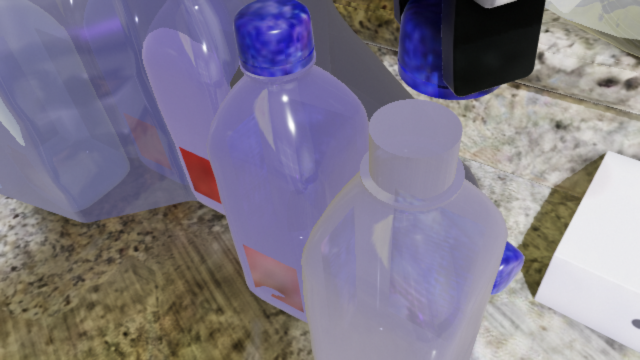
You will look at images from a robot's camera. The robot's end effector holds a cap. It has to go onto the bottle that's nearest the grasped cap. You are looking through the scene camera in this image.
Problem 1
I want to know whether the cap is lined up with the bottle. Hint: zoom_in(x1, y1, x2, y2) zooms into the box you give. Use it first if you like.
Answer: zoom_in(320, 10, 560, 250)
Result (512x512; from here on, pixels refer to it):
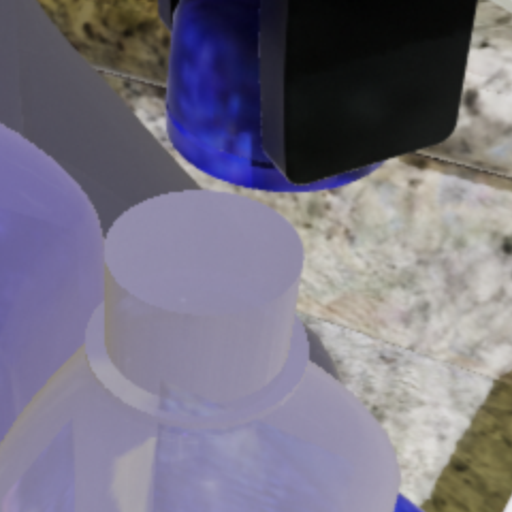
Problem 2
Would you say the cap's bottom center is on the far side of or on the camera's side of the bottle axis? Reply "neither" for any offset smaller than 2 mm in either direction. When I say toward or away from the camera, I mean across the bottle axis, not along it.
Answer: far side
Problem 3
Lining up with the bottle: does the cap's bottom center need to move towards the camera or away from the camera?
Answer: towards
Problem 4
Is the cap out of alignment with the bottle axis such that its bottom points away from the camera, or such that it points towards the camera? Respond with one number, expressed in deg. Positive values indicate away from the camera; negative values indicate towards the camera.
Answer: +1
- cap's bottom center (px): (279, 125)
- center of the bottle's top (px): (202, 248)
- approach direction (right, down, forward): [0.07, 0.71, 0.70]
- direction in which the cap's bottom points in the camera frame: [0.06, 0.70, 0.71]
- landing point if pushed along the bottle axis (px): (272, 175)
